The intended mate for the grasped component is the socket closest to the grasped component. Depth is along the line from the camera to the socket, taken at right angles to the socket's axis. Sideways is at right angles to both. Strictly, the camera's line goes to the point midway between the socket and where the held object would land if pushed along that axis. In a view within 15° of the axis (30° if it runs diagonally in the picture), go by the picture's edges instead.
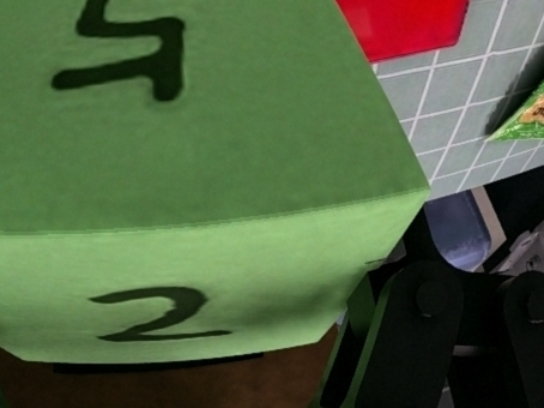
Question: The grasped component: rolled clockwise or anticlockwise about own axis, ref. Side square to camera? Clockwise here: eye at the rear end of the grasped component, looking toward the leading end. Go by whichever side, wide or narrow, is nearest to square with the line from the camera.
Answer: Clockwise
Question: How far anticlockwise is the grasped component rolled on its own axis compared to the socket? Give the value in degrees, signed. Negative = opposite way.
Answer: -0.8
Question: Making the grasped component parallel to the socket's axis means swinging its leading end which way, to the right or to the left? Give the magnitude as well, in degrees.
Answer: Right, 5.5 deg
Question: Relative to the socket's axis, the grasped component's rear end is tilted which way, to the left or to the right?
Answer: Right
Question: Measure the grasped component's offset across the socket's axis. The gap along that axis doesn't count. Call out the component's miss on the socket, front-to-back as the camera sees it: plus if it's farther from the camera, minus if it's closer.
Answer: -11 mm
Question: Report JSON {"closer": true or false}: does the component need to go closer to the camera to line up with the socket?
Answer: {"closer": false}
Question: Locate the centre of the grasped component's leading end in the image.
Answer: (162, 232)
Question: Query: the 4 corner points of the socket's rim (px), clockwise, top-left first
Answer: (61, 199), (235, 177), (264, 358), (53, 373)
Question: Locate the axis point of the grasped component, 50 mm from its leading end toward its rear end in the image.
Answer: (137, 109)
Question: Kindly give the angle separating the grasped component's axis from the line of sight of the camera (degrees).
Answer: 27.1 deg
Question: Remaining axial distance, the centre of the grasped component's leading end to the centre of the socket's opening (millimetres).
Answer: 48 mm
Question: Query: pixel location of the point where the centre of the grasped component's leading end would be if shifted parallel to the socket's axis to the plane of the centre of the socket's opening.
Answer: (187, 285)
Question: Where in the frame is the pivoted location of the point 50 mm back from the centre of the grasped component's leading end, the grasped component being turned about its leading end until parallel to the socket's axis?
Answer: (113, 117)
